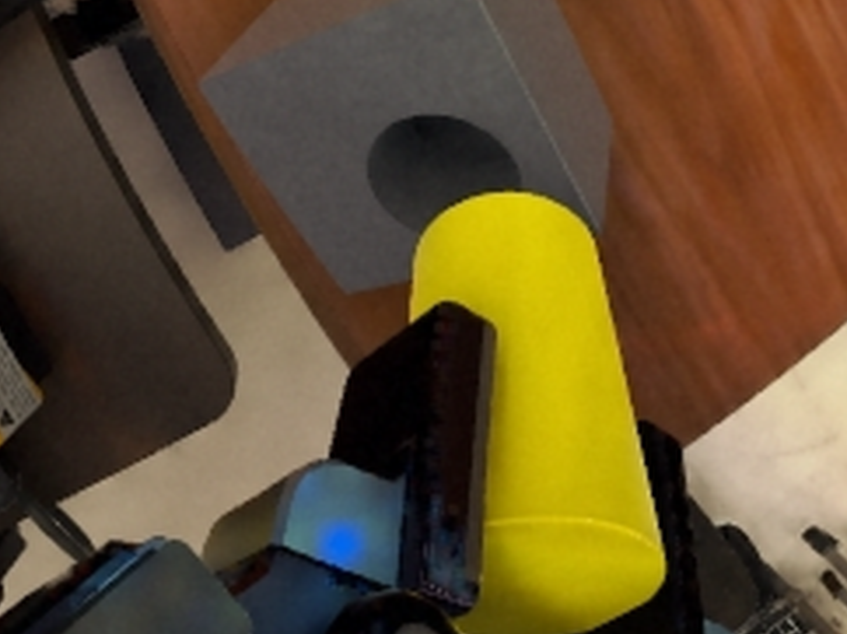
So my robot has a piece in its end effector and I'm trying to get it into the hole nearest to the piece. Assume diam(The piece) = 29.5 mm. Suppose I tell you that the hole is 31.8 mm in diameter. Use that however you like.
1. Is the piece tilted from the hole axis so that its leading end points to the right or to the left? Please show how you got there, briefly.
Leading end at x=506, y=265
50 mm back along its center line: x=526, y=530
If it were straight, that would be at x=442, y=544
The difference has a component of 71.4 px to the right
At about 8.55 px/mm, that's 71.4 / 8.55 = 8.4 mm
Its back end leans asin(8.4 / 50) = 10° that way, so its leading end points to the left
Answer: left
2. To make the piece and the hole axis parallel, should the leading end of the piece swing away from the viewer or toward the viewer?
toward
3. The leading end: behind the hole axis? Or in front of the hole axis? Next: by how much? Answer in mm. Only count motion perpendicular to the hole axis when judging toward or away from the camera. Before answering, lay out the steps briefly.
Leading end at x=506, y=265, hole at x=443, y=181
Gap along the axis ≈ 29.1 mm
Pushed straight in, it lands at x=530, y=160
Its miss has a component of 45.2 px toward the viewer
Scale that way ≈ 4.01 px/mm
Offset = 45.2 / 4.01 = 11.3 mm
Answer: 11.3 mm in front
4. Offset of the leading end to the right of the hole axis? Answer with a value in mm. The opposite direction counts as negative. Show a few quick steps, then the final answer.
Leading end at x=506, y=265, hole at x=443, y=181
Gap along the axis ≈ 29.1 mm
Pushed straight in, it lands at x=530, y=160
Its miss has a component of 77.3 px to the right
Scale that way ≈ 5.15 px/mm
Offset = 77.3 / 5.15 = 15.0 mm
Answer: +15.0
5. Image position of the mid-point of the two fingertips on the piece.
x=518, y=406
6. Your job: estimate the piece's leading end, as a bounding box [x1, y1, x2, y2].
[414, 191, 596, 331]
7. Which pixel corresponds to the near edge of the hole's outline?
x=459, y=118
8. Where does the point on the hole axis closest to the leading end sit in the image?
x=406, y=284
